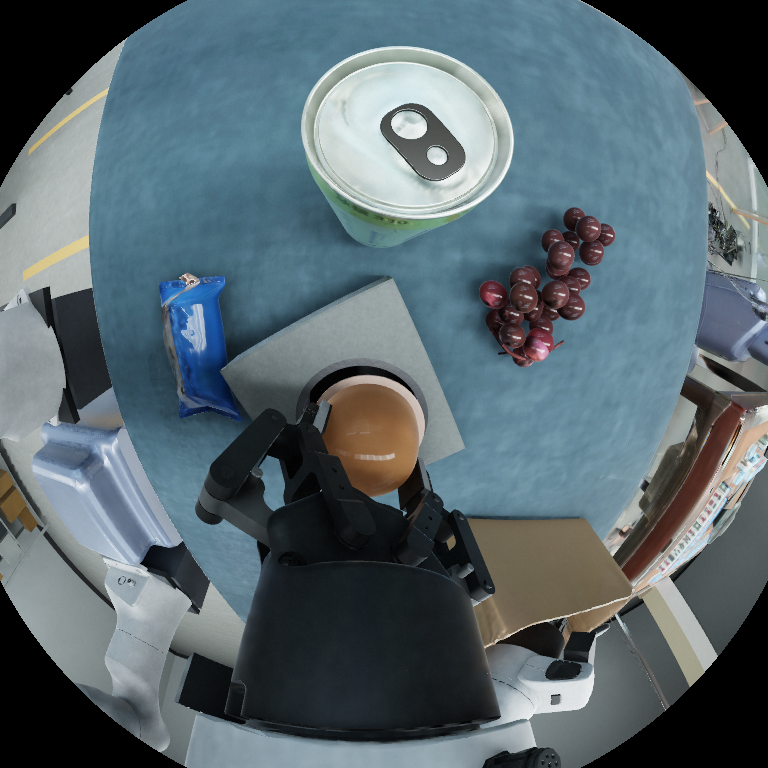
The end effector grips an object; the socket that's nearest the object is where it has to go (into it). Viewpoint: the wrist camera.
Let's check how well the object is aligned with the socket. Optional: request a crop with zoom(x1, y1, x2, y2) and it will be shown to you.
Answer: zoom(320, 310, 520, 510)
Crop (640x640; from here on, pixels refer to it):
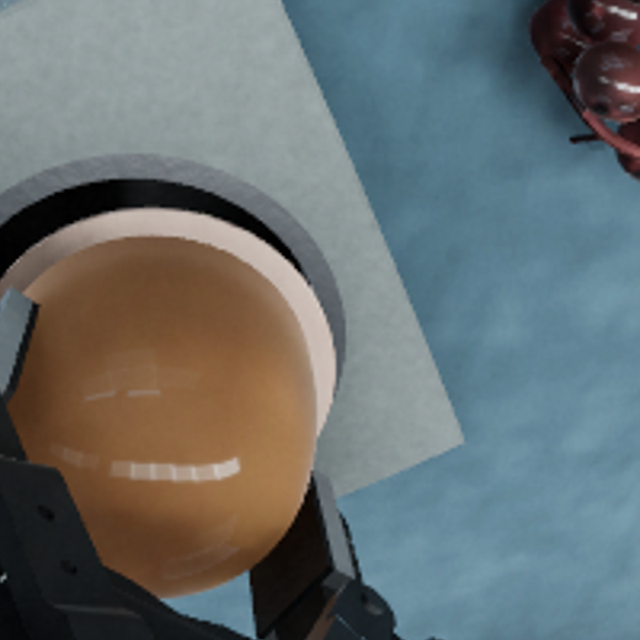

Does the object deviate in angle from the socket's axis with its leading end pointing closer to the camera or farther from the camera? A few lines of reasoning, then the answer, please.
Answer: If it were straight, the object would be seen about 32° from end-on
It's seen about 30° from end-on
Its rear end leans 32 - 30 = 2° closer to the camera, so its leading end points farther from the camera
=> farther

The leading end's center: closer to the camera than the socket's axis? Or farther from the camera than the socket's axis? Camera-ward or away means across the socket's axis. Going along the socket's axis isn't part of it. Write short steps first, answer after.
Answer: Leading end at [153, 379], socket at [134, 358]
Gap along the axis ≈ 4.2 mm
Pushed straight in, it lands at [152, 369]
Its miss has a component of 12.0 px farther from the camera
Scale that way ≈ 3.79 px/mm
Offset = 12.0 / 3.79 = 3.2 mm
=> farther

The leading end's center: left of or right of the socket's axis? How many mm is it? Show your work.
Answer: Leading end at [153, 379], socket at [134, 358]
Gap along the axis ≈ 4.2 mm
Pushed straight in, it lands at [152, 369]
Its miss has a component of 18.5 px right
Scale that way ≈ 4.45 px/mm
Offset = 18.5 / 4.45 = 4.2 mm
=> right, 4.2 mm
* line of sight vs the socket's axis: 31°
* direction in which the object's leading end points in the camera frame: [-0.04, -0.36, 0.93]
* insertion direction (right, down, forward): [-0.07, -0.40, 0.91]
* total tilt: 3°
